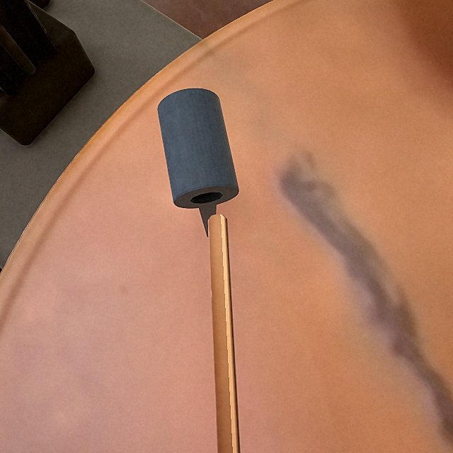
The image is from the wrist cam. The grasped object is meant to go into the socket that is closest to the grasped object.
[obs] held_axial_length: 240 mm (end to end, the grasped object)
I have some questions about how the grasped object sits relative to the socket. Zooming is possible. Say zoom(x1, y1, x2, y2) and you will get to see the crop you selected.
zoom(120, 140, 290, 310)
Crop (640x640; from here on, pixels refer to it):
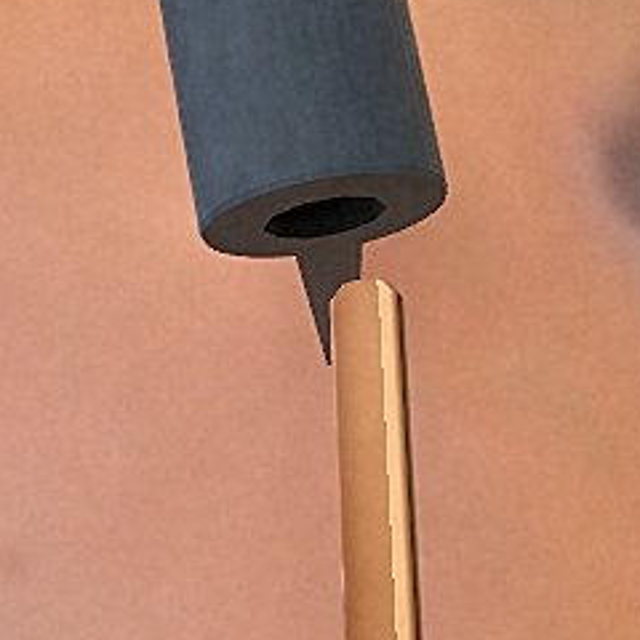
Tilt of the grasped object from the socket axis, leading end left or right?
Right
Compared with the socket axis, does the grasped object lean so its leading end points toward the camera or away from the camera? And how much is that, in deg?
7° away
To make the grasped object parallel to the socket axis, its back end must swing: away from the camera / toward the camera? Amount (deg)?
7° away
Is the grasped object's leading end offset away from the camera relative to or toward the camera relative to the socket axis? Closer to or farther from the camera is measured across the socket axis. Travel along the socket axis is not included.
Toward
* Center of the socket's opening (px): (325, 218)
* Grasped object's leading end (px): (366, 289)
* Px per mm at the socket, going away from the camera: 3.5
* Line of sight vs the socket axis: 73°
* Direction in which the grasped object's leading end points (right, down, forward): [-0.05, -0.95, 0.32]
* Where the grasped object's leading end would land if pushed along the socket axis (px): (346, 188)
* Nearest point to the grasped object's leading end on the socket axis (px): (344, 313)
